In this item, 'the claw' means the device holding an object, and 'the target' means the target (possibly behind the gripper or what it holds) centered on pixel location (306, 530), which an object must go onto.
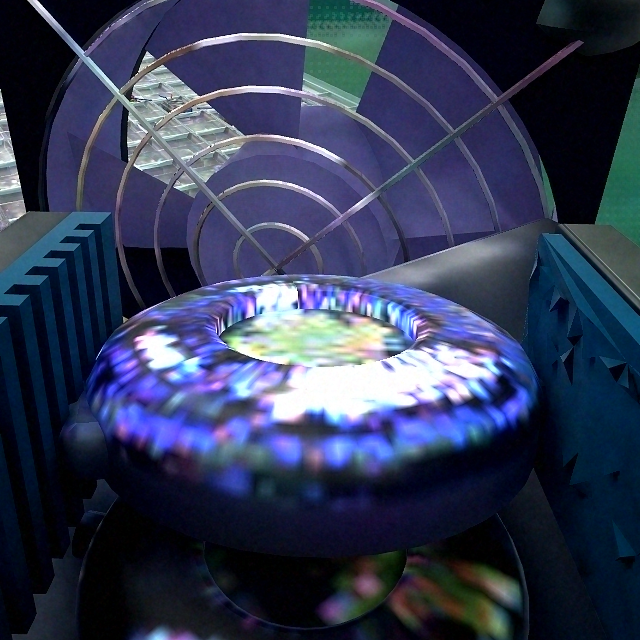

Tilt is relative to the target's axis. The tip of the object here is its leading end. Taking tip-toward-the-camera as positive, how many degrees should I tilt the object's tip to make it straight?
-12.7 degrees

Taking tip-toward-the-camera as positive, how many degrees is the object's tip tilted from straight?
12.7 degrees

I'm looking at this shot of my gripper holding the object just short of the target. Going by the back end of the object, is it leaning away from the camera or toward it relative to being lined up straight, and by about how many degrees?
Away from the camera, 12.7°

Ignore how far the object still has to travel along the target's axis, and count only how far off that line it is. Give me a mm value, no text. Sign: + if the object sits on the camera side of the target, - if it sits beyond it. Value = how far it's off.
-9.7

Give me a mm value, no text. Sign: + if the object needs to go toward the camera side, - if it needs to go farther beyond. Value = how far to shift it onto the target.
9.7

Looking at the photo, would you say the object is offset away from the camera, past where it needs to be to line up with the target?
Yes
